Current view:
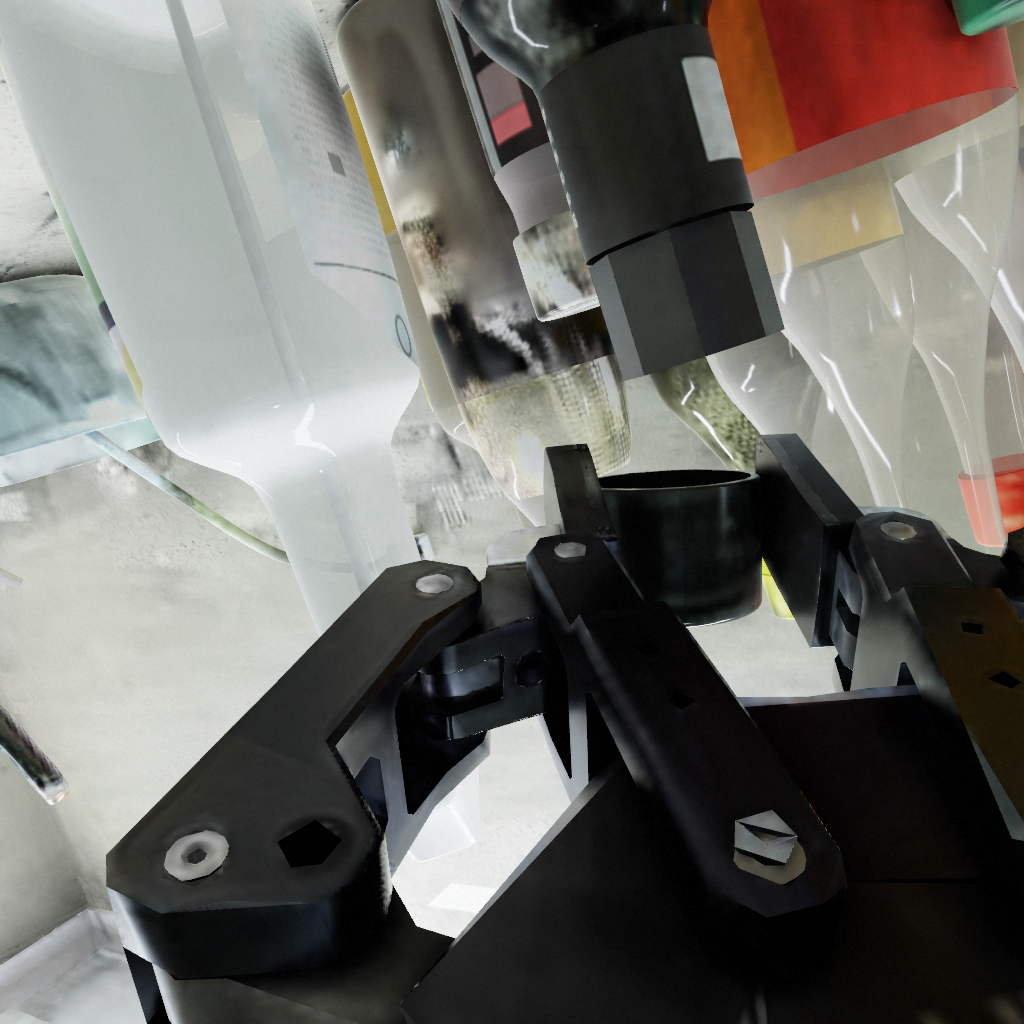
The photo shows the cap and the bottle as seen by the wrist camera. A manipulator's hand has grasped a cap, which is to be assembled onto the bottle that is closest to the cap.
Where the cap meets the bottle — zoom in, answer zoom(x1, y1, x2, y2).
zoom(420, 120, 970, 670)
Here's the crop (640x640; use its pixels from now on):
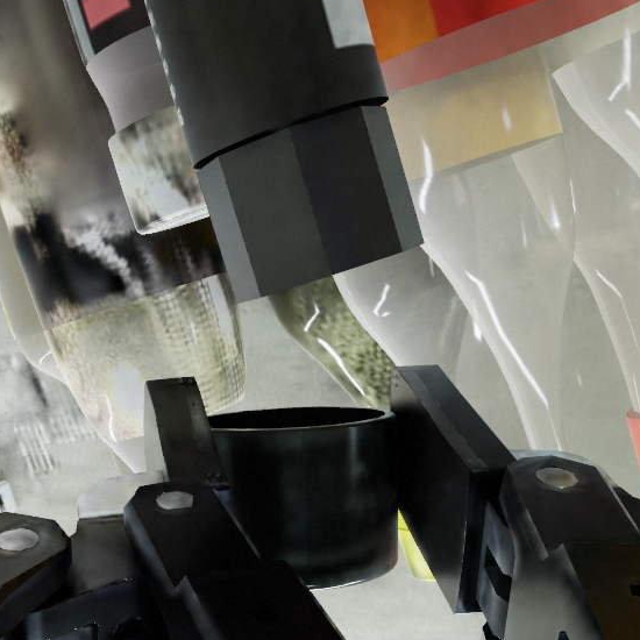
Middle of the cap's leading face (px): (287, 416)
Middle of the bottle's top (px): (328, 274)
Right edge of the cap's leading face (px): (398, 410)
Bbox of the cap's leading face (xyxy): [181, 404, 395, 430]
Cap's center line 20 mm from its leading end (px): (293, 541)
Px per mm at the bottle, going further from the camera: 0.3
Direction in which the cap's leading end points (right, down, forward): [-0.07, -0.99, -0.13]
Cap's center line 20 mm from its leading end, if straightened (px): (323, 535)
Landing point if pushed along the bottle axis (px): (251, 299)
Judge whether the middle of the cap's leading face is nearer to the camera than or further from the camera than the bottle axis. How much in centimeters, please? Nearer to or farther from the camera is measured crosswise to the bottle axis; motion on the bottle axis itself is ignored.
Unclear from this view: probably between 0.3 cm nearer and 1.5 cm further. I'd look again from closer, or from another side.
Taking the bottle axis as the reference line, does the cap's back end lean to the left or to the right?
Left
